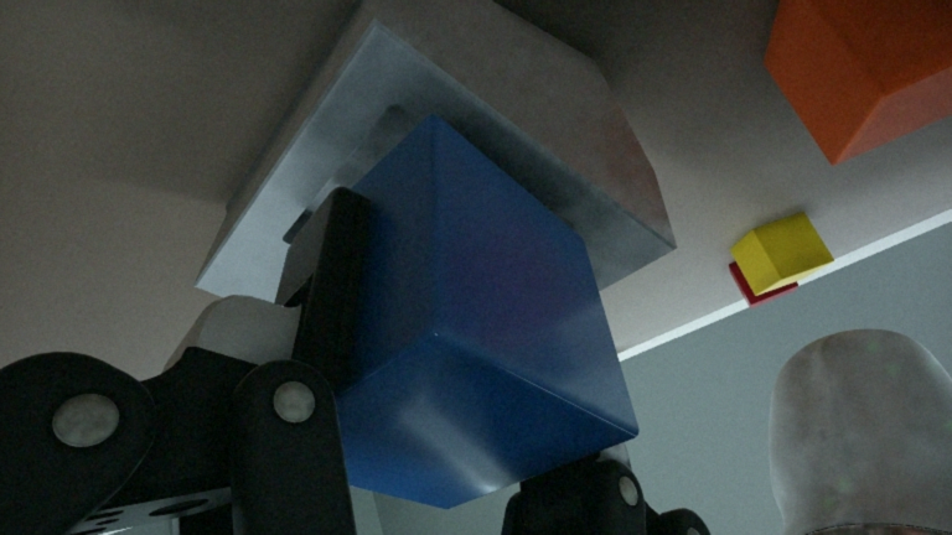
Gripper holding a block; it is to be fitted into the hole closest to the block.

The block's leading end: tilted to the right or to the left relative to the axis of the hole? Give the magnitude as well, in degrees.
4.8° left

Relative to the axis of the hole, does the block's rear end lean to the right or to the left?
right

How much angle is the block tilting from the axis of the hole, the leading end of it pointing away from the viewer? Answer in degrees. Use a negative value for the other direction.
3.5

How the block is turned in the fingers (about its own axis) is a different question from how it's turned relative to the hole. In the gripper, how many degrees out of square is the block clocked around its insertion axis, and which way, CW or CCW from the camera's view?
7.0° CW

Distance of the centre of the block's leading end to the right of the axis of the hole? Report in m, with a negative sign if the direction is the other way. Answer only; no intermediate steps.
0.0033

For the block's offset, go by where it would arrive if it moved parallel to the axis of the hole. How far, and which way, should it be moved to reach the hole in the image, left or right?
3.3 mm left

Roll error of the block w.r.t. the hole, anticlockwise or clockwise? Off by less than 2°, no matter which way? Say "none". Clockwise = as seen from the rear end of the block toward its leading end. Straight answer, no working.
clockwise

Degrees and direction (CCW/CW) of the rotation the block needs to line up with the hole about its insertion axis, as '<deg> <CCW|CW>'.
6.6 CCW

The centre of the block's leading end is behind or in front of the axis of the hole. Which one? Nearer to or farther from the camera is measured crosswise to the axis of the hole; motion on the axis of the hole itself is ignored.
in front
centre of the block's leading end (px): [438, 241]
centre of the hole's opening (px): [425, 233]
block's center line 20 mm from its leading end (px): [440, 310]
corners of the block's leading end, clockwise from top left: [286, 246], [432, 107], [585, 237], [442, 328]
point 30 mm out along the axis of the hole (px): [413, 337]
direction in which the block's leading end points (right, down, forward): [-0.07, -0.74, 0.66]
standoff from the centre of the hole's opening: 0.0073 m
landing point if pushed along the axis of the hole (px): [440, 219]
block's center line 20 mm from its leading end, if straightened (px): [431, 313]
